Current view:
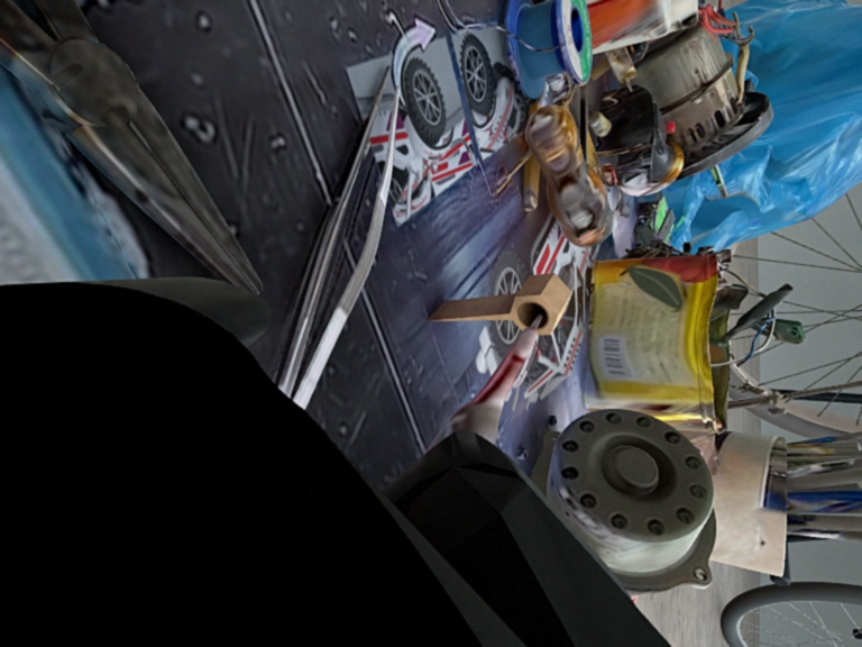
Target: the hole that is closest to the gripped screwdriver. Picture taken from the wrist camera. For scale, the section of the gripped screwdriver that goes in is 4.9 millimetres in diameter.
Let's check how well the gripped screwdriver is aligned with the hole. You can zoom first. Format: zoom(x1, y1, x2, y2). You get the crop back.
zoom(460, 270, 580, 390)
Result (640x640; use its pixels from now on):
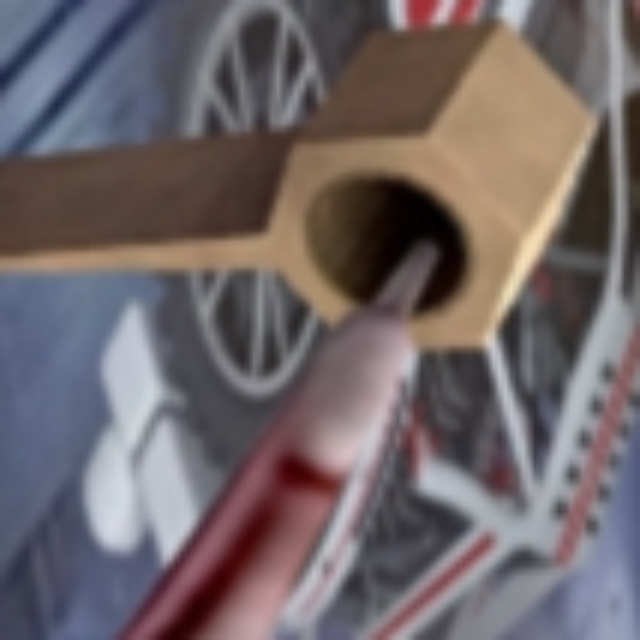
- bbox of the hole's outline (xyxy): [313, 177, 466, 314]
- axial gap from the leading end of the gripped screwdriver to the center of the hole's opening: 1 mm
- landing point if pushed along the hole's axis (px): x=430, y=243
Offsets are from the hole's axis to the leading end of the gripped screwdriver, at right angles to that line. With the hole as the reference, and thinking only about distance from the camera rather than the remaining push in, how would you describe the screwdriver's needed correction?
Further from the camera
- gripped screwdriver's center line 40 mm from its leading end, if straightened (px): x=197, y=617
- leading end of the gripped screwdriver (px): x=427, y=248
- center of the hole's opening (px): x=388, y=246
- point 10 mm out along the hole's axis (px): x=337, y=326
